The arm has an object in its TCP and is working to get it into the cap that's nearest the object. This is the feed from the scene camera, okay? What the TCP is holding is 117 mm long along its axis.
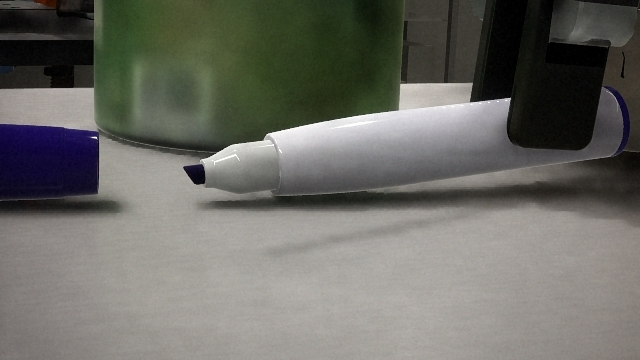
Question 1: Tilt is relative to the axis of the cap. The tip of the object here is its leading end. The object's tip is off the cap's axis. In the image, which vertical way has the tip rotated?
Down
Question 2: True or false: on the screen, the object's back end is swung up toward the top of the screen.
True
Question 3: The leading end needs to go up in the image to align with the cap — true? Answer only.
yes
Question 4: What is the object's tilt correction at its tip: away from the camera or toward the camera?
The tip needs 10.3° away from the camera.
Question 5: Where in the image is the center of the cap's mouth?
(98,163)
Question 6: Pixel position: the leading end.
(183,172)
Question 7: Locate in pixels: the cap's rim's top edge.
(98,135)
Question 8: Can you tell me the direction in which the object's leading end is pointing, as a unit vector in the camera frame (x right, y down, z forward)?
[-0.93, 0.13, -0.33]
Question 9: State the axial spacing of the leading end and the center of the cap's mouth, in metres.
0.0195 m
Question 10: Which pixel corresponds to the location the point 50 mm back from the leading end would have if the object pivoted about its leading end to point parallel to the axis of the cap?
(392,174)
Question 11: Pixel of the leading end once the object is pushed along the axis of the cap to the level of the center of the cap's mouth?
(98,171)
